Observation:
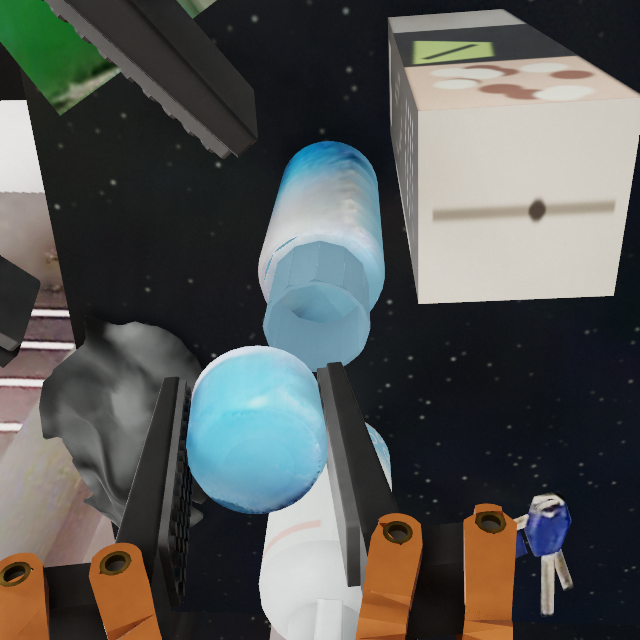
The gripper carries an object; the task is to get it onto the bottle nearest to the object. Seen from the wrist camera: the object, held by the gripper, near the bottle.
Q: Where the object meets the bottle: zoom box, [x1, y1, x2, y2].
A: [100, 230, 410, 540]
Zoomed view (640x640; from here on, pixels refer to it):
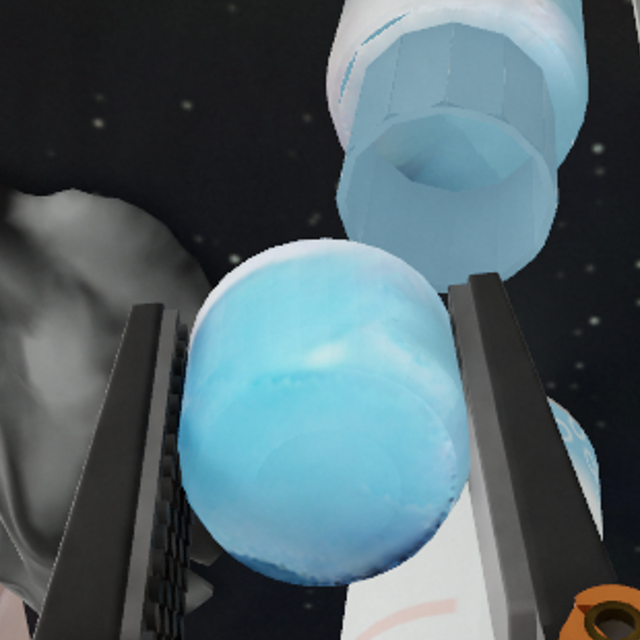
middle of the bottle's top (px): x=445, y=203
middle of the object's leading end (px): x=323, y=358
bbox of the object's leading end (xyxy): [189, 239, 455, 469]
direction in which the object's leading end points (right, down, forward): [-0.10, -0.40, 0.91]
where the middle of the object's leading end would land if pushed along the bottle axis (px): x=336, y=296
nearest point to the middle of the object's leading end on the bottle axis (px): x=440, y=262
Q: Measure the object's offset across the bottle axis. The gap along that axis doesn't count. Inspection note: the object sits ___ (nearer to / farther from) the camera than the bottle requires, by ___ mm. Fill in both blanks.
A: Farther from, 19.7 mm
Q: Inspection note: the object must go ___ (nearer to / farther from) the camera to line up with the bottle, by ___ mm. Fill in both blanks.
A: Nearer to, 19.7 mm
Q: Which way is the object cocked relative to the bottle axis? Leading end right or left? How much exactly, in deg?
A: left, 7 degrees
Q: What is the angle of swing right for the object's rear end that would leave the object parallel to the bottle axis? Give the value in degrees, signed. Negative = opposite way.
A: -7
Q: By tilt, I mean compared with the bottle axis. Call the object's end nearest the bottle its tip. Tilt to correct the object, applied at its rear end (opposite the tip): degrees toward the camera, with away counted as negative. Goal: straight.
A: -8°
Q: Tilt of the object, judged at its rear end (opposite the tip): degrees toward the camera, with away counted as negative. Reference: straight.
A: 8°
